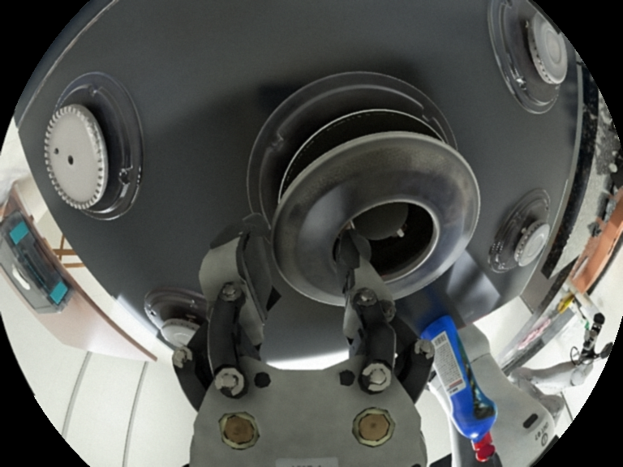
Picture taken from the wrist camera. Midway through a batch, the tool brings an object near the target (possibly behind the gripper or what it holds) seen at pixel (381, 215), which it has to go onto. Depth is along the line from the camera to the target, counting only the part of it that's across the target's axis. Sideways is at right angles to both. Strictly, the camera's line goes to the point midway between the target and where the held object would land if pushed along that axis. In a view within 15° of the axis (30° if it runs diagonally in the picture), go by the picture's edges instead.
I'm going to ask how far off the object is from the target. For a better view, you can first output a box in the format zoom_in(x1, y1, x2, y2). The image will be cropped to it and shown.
zoom_in(180, 80, 520, 420)
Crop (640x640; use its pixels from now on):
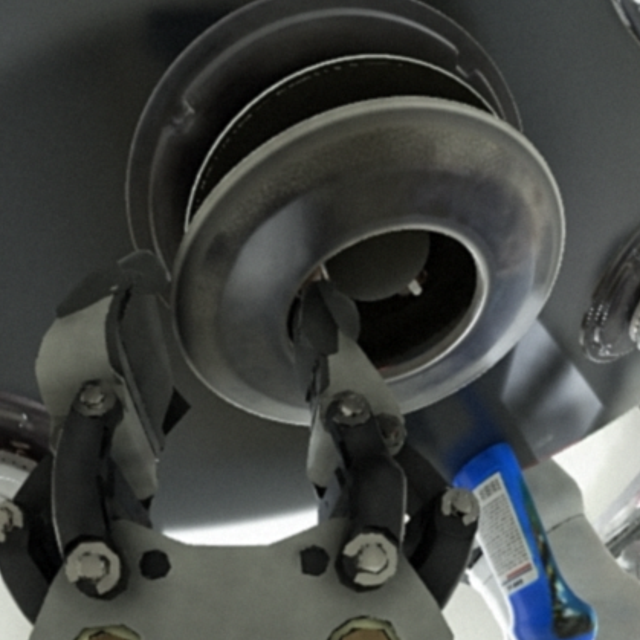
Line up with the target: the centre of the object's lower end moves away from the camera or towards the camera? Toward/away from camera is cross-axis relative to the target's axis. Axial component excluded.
towards
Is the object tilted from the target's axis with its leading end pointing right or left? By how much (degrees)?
5° right
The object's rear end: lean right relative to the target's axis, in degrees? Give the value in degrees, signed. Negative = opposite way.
-5
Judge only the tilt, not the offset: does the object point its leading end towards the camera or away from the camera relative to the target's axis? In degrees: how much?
4° towards
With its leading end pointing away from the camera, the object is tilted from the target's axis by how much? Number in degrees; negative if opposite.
-4
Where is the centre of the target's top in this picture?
(379, 254)
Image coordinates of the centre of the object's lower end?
(386, 308)
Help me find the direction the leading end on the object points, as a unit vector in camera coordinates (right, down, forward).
[-0.05, -0.65, 0.76]
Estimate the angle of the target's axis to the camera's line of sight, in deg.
37
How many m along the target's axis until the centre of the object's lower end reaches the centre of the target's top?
0.0203 m
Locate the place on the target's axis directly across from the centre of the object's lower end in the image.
(400, 287)
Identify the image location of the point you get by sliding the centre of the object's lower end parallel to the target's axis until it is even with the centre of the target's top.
(367, 274)
